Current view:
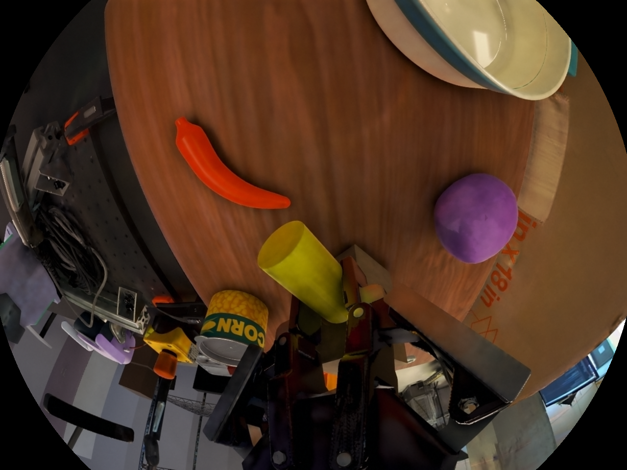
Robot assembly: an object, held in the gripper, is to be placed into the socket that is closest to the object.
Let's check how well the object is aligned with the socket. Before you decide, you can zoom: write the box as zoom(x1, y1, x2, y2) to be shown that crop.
zoom(230, 190, 430, 390)
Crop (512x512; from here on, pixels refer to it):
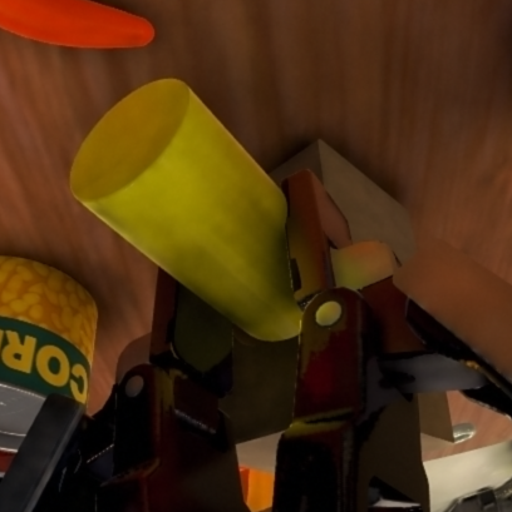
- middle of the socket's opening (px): (268, 292)
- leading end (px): (286, 286)
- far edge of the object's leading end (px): (250, 266)
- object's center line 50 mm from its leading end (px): (157, 167)
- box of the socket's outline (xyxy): [228, 240, 312, 346]
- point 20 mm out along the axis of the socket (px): (213, 261)
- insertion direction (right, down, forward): [0.73, 0.54, 0.41]
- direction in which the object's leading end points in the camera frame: [0.58, 0.64, 0.50]
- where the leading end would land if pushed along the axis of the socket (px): (300, 294)

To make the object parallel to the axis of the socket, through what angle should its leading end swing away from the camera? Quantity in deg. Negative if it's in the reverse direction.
-9

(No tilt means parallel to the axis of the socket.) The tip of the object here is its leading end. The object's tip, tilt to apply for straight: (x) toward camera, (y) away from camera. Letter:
x

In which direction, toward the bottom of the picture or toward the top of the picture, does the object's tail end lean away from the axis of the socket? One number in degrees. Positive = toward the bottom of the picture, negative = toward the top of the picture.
-8

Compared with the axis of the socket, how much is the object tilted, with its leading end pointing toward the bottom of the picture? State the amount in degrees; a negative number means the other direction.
8

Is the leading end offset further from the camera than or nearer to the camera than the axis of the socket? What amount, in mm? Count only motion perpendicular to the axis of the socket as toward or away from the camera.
nearer, 12 mm

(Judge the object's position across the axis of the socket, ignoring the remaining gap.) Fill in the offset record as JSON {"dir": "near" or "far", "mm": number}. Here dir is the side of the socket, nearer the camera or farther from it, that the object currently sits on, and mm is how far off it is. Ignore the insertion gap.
{"dir": "near", "mm": 12}
